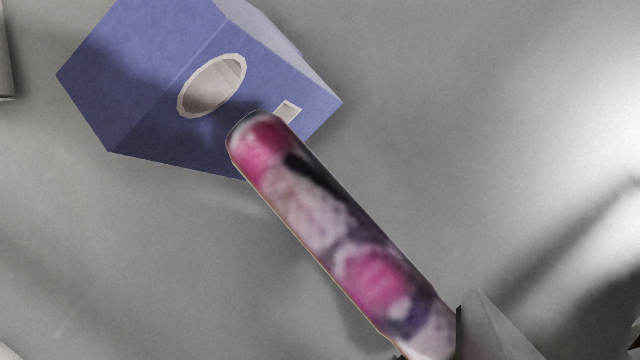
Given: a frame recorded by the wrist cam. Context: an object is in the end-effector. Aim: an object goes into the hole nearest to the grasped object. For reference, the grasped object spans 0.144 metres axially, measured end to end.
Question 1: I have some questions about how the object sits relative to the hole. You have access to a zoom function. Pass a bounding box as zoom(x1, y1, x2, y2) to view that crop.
zoom(120, 0, 430, 310)
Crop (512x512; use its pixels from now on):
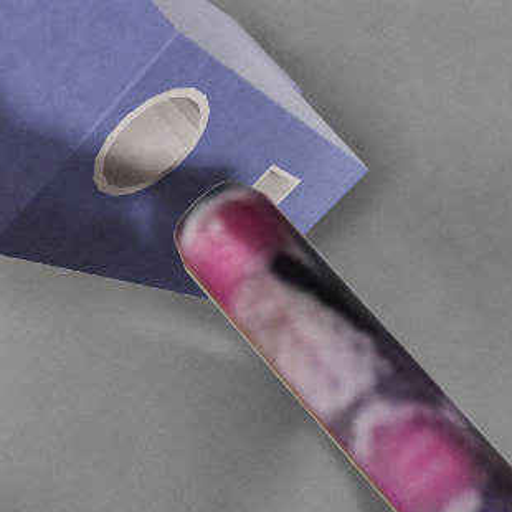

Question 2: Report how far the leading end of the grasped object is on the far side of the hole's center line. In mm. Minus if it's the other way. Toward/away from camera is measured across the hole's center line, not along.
0.2

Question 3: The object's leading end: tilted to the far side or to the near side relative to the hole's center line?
near side

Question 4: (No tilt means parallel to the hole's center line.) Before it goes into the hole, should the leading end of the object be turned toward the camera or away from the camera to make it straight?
away

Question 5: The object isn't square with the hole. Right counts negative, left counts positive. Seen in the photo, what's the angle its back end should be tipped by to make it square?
2°

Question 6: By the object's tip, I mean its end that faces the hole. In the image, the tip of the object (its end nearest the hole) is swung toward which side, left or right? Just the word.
left

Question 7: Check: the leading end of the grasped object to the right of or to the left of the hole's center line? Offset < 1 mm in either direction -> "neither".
neither
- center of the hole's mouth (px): (152,143)
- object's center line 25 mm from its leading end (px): (314,332)
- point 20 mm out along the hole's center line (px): (226,233)
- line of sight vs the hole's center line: 56 degrees
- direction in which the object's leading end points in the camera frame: [-0.65, -0.73, 0.21]
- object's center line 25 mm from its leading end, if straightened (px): (306,332)
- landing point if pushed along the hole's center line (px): (152,144)
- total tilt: 7 degrees
